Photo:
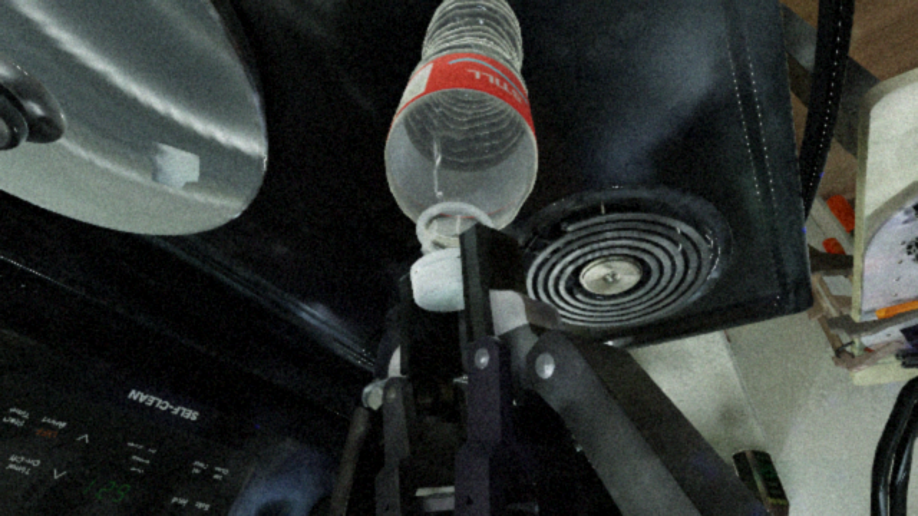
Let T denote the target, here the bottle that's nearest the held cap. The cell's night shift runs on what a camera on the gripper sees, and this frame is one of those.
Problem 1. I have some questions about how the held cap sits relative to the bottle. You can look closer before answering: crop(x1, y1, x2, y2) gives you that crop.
crop(380, 180, 530, 330)
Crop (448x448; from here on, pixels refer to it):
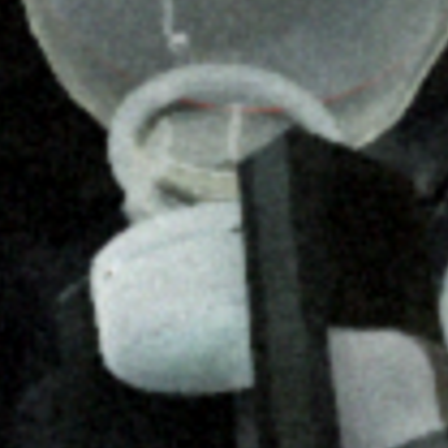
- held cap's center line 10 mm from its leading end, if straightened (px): (204, 329)
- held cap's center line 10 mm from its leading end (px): (223, 339)
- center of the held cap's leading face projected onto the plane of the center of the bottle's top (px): (216, 225)
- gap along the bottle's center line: 5.2 mm
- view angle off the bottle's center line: 49 degrees
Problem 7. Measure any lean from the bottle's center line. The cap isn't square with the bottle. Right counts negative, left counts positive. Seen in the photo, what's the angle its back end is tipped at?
-13°
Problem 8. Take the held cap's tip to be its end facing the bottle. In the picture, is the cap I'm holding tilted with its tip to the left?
Yes
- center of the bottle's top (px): (222, 221)
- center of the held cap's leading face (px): (212, 259)
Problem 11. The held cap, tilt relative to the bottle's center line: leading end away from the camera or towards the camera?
towards
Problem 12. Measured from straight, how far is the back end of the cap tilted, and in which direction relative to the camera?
13°, away from the camera
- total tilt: 18 degrees
